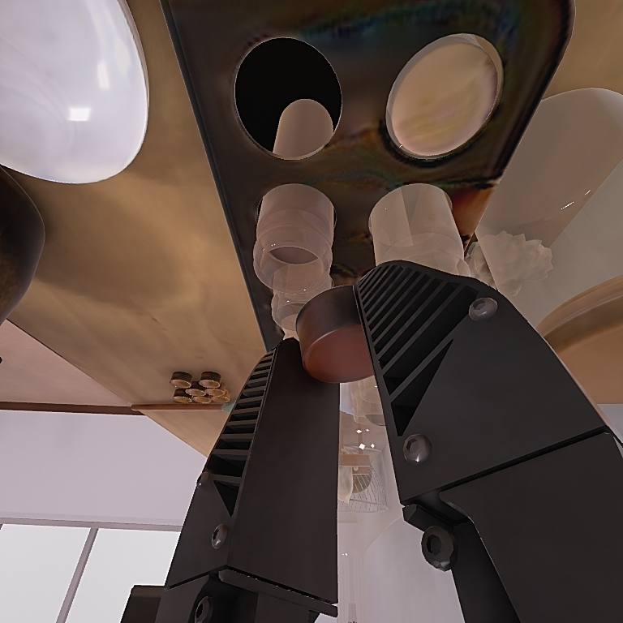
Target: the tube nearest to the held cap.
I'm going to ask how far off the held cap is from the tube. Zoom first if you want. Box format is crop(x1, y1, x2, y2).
crop(180, 160, 480, 460)
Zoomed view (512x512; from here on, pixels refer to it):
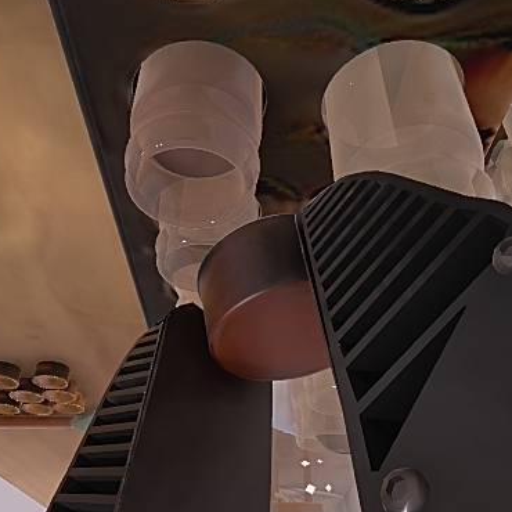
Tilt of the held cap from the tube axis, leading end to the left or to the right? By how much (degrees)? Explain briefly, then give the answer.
Leading end at x=277, y=272
10 mm back along its center line: x=289, y=314
If it were straight, that would be at x=278, y=319
The difference has a component of 10.1 px to the right
At about 5.61 px/mm, that's 10.1 / 5.61 = 1.8 mm
Its tail end leans asin(1.8 / 10) = 10° that way, so its leading end points to the left
Final answer: 10° left
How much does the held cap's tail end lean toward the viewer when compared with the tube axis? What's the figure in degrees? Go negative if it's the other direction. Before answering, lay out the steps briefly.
Leading end at x=277, y=272
10 mm back along its center line: x=289, y=314
If it were straight, that would be at x=278, y=319
The difference has a component of 3.7 px toward the viewer
At about 2.8 px/mm, that's 3.7 / 2.8 = 1.3 mm
Its tail end leans asin(1.3 / 10) = 7° that way, so its leading end points away from the viewer
Final answer: 7
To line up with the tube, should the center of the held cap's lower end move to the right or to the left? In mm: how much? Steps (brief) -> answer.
Leading end at x=277, y=272, tube at x=190, y=190
Gap along the axis ≈ 15.4 mm
Pushed straight on, it lands at x=275, y=211
Its miss has a component of 85.9 px to the right
Scale that way ≈ 4.92 px/mm
Offset = 85.9 / 4.92 = 17.5 mm
Final answer: 17.5 mm left
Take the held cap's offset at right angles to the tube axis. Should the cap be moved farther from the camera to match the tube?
No
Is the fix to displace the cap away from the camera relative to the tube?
No
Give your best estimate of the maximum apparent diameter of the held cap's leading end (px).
164
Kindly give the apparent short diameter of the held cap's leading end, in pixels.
105
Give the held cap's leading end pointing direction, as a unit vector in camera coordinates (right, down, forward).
[-0.15, -0.72, 0.68]
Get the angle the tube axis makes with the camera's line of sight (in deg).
47
